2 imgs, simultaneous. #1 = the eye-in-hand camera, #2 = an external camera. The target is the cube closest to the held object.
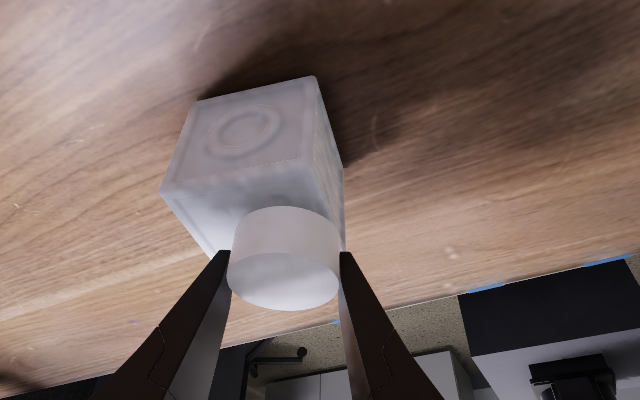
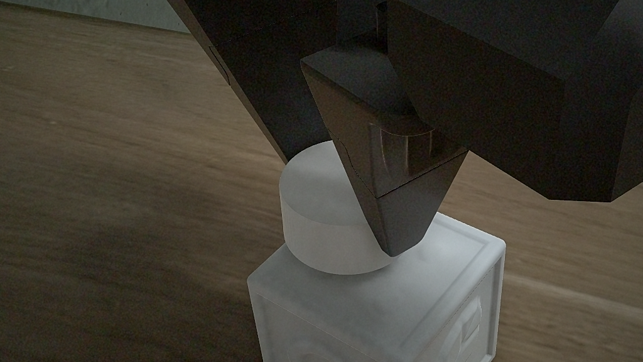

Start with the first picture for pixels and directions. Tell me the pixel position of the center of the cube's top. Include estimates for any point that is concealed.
[259, 229]

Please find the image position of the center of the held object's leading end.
[287, 239]

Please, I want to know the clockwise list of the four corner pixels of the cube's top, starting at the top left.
[154, 191], [311, 163], [347, 260], [222, 277]

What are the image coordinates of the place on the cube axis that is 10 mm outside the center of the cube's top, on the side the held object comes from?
[256, 252]

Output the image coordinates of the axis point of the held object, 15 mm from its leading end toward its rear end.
[283, 277]

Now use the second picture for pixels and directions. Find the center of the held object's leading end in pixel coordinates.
[348, 227]

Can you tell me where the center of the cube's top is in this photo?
[377, 259]

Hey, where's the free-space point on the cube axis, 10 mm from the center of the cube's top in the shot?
[375, 233]

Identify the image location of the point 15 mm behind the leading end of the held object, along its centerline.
[346, 187]

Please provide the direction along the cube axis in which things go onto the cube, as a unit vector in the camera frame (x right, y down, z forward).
[0.08, 0.76, 0.64]

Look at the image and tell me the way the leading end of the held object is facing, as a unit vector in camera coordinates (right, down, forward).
[0.05, 0.76, 0.64]

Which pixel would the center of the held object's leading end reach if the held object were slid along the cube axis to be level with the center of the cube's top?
[349, 241]

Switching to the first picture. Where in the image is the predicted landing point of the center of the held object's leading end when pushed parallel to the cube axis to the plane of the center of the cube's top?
[288, 227]

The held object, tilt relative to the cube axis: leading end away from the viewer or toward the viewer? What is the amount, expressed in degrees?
Toward, 1 degree

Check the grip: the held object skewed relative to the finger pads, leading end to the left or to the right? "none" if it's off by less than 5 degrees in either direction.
none

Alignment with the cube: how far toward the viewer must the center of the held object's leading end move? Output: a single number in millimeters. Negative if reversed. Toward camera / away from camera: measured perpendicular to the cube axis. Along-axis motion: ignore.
-3

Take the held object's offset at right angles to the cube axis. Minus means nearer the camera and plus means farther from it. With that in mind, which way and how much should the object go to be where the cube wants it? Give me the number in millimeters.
+3 mm

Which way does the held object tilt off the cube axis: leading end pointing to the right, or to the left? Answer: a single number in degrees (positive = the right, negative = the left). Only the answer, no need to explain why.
1

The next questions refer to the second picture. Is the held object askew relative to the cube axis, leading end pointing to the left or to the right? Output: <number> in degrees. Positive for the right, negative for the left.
-1

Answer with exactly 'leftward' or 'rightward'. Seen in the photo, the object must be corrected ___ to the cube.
rightward

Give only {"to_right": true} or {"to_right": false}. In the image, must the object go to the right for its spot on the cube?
{"to_right": true}

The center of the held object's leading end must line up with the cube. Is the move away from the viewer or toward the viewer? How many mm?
Toward, 8 mm

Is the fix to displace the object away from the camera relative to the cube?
No
